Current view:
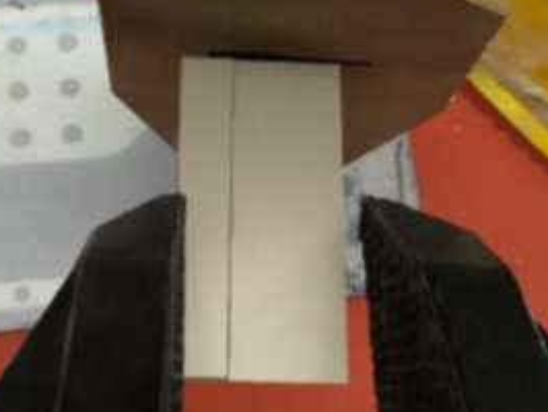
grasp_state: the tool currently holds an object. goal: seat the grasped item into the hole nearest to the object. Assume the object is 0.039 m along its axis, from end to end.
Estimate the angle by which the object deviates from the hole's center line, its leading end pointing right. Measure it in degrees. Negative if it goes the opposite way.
-0.7
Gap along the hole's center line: 1.9 mm
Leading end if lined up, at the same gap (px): (291, 74)
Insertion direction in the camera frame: [0.03, -0.95, 0.30]
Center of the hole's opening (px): (291, 60)
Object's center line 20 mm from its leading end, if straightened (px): (257, 217)
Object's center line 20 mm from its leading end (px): (259, 216)
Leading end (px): (260, 61)
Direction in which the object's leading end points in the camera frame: [0.02, -0.94, 0.33]
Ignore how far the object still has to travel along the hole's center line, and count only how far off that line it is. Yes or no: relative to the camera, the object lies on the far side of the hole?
No
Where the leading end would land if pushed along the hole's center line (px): (261, 47)
